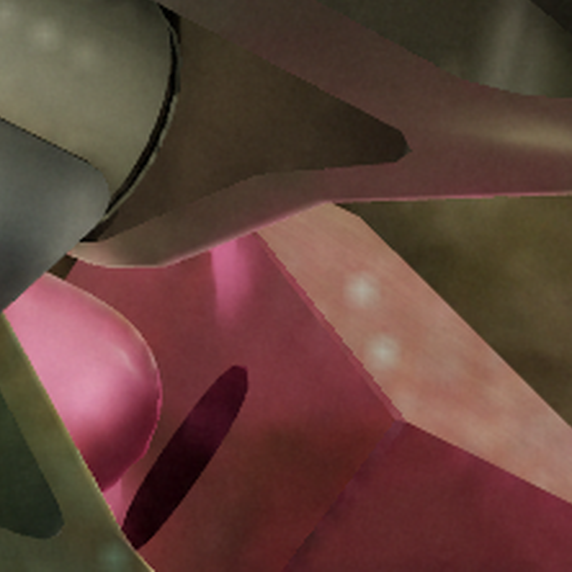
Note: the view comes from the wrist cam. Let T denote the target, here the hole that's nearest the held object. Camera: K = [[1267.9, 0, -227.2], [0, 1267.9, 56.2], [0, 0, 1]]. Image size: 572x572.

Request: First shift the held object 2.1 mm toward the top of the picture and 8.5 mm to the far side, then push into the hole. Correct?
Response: No. Tilt the held object's rear end 4° toward the bottom of the picture and 6° to the far side, pivoting on its leading end. Then make that move, and slide it straight in.
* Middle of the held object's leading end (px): (136, 461)
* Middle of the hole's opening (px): (183, 459)
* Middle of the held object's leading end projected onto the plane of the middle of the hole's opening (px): (216, 499)
